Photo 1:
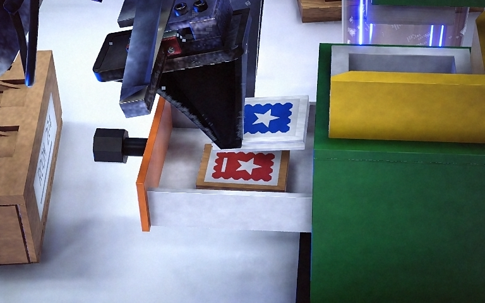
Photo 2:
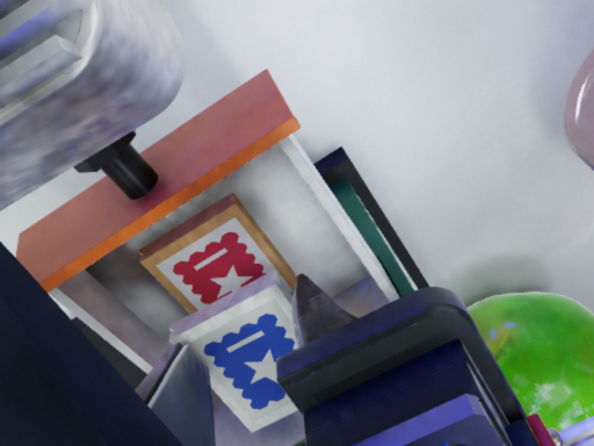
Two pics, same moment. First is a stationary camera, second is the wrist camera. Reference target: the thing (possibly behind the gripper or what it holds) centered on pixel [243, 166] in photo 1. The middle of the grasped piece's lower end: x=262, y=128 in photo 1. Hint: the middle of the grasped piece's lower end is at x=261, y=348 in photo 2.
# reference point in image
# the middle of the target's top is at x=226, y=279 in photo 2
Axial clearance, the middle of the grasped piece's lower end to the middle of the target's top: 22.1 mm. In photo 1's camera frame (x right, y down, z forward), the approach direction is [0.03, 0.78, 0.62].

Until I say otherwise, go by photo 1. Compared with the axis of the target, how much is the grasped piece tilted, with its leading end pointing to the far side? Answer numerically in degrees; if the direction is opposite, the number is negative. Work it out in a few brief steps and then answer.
If it were straight, the grasped piece would be seen about 53° from end-on
It's seen about 50° from end-on
Its rear end leans 53 - 50 = 3° to the near side, so its leading end points to the far side
Answer: 3
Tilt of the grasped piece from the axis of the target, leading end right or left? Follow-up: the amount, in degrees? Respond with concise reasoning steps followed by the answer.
Leading end at x=262, y=128
10 mm back along its center line: x=259, y=111
If it were straight, that would be at x=262, y=110
The difference has a component of 2.9 px left
At about 2.22 px/mm, that's 2.9 / 2.22 = 1.3 mm
Its rear end leans asin(1.3 / 10) = 7° that way, so its leading end points right
Answer: Right, 7°
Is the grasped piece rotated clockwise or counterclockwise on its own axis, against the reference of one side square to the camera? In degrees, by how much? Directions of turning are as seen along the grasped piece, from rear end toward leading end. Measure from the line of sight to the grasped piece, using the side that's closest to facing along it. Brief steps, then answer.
Across its leading end, its midline runs from x=218, y=130 to x=307, y=126
Square to the camera, that would run from x=218, y=136 to x=307, y=119
So it's rolled about 13° clockwise
Answer: Clockwise, 13°
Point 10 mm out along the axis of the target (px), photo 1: x=243, y=149
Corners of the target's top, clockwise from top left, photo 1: x=205, y=143, x=290, y=148, x=284, y=190, x=194, y=185
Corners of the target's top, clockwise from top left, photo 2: x=138, y=262, x=236, y=202, x=305, y=295, x=218, y=345
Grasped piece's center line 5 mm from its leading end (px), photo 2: x=262, y=361
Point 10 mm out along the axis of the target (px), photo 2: x=232, y=301
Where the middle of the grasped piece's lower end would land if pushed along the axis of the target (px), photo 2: x=246, y=296
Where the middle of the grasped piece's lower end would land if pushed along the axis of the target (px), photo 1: x=263, y=165
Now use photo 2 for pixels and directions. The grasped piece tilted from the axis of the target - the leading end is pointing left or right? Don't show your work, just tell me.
Right
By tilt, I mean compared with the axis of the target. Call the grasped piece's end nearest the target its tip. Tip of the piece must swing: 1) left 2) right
1
